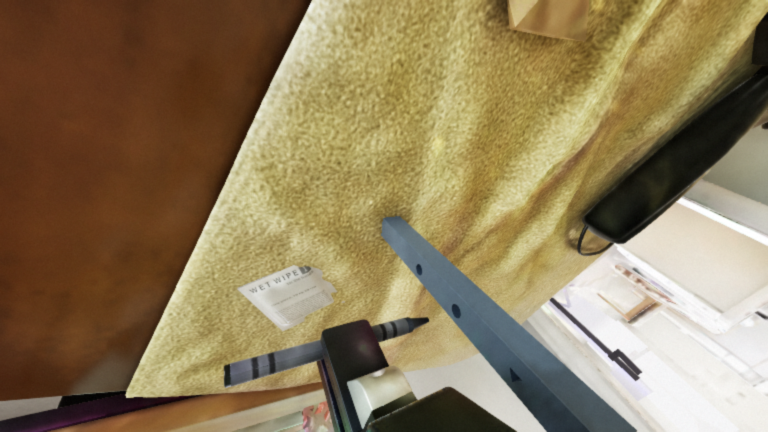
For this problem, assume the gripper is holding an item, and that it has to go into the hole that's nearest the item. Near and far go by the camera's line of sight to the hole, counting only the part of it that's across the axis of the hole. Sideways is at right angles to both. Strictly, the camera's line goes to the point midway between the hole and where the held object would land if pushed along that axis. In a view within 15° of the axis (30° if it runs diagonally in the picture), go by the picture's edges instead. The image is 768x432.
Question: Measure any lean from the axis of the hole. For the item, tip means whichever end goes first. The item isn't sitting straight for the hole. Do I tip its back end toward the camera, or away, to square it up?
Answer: Away
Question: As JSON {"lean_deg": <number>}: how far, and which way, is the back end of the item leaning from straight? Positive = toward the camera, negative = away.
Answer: {"lean_deg": 8}
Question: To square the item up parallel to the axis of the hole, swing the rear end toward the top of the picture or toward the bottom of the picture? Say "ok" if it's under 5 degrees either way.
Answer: ok
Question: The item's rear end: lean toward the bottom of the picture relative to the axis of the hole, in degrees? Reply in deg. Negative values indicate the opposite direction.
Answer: 0
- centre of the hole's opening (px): (456, 311)
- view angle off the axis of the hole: 56 degrees
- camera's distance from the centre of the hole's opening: 16.1 cm
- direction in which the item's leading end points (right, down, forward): [0.86, -0.03, 0.50]
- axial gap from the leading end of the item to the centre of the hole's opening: 18 mm
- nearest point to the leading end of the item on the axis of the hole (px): (428, 319)
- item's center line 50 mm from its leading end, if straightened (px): (333, 347)
